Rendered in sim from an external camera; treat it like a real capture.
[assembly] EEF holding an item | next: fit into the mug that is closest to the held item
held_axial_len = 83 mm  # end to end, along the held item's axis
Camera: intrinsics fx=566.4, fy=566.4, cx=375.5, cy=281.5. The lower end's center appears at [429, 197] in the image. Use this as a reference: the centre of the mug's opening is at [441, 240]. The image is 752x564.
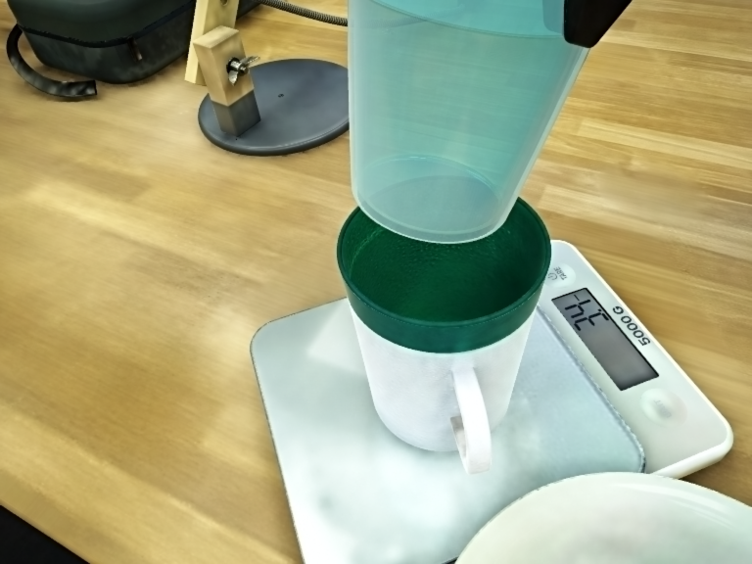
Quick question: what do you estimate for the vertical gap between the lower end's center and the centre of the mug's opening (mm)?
10.5 mm
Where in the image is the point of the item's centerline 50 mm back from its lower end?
[460, 54]
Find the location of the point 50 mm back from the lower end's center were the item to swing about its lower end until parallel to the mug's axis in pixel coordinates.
[428, 62]
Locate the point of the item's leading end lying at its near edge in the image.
[431, 244]
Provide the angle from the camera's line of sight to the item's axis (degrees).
58 degrees
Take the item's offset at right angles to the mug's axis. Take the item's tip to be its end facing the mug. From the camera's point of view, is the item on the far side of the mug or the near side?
The far side
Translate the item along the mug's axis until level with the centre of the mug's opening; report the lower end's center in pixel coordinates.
[429, 219]
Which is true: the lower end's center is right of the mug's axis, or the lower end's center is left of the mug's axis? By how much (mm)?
Left, 4.3 mm
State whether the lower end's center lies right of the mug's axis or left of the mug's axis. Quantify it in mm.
Left, 4.3 mm
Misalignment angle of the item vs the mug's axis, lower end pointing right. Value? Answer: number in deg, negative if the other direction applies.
-11
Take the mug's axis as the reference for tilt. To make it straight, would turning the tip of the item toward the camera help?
No
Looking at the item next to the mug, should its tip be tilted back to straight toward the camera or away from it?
Its tip should be tilted back away from the camera.
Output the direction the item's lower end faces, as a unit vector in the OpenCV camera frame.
[-0.12, 0.75, 0.65]
